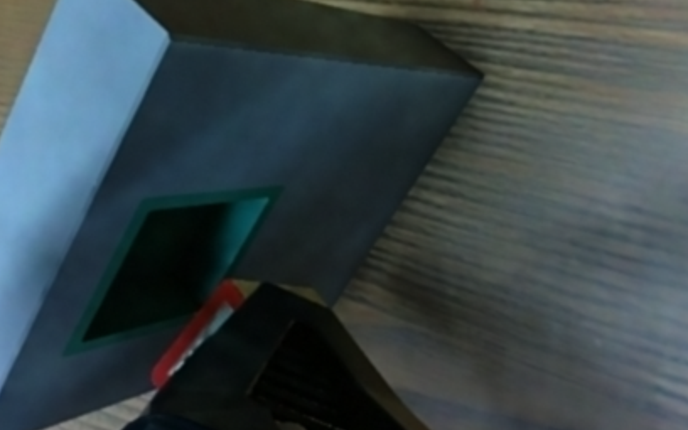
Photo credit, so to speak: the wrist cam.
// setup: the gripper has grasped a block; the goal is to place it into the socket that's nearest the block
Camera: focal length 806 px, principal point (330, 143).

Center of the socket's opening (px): (179, 266)
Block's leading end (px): (233, 327)
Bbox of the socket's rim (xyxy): [80, 197, 269, 342]
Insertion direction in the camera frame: [-0.66, -0.60, 0.45]
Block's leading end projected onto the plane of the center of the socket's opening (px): (202, 291)
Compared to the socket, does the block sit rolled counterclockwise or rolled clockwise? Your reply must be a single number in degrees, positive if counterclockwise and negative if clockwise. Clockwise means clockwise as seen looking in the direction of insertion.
-10
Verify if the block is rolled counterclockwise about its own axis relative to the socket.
No
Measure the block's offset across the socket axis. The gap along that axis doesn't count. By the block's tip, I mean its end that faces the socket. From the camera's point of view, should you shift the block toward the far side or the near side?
The near side
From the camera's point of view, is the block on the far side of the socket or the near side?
The far side
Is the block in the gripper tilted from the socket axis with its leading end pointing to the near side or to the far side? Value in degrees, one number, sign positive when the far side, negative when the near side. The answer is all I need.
+6
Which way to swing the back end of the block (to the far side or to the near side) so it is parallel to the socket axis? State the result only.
Far side
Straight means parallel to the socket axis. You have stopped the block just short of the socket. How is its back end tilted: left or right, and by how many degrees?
Left, 6°
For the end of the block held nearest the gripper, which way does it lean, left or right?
left
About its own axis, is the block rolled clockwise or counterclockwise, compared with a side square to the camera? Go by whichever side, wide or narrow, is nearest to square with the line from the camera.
Counterclockwise
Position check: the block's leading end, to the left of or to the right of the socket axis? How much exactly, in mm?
0 mm
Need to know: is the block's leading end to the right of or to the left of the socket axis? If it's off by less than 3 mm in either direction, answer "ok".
ok
